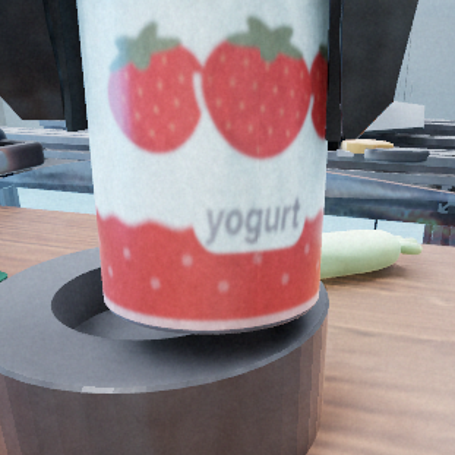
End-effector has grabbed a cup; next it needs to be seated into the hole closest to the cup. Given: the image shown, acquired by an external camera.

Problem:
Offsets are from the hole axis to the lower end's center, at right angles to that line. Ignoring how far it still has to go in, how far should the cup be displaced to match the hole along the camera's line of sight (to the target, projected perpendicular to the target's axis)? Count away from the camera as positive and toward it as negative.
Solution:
+14 mm

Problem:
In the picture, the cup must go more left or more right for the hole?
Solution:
More left

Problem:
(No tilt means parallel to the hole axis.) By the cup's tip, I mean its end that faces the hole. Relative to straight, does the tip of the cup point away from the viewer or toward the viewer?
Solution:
toward
